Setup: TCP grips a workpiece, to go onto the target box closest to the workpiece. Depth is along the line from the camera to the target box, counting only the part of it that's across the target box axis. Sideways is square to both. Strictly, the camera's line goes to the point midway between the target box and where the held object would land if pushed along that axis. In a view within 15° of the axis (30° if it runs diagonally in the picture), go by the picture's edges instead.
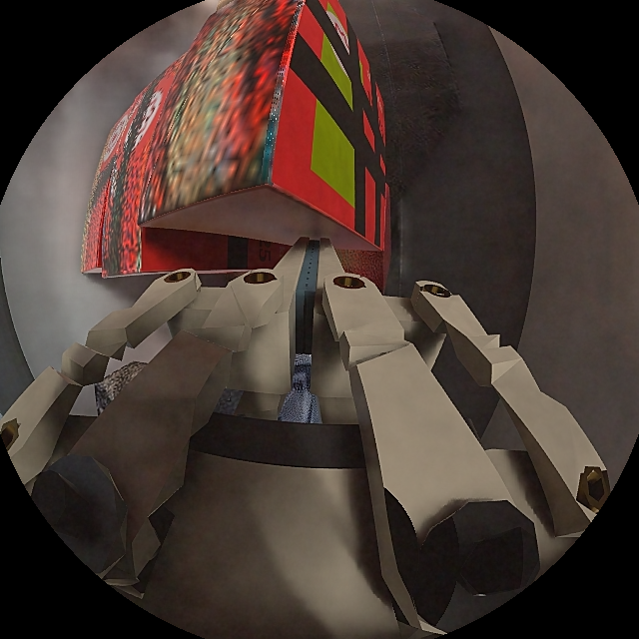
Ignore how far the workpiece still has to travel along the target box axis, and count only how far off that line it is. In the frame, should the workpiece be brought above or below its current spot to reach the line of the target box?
Below
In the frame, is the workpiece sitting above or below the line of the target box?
Above
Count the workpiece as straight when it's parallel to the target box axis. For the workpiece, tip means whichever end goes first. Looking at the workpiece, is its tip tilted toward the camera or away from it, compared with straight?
away
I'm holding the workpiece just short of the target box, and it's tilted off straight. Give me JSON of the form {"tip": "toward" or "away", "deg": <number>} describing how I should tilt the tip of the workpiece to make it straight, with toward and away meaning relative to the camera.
{"tip": "toward", "deg": 3}
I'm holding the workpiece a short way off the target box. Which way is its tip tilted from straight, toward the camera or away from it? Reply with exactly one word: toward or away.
away
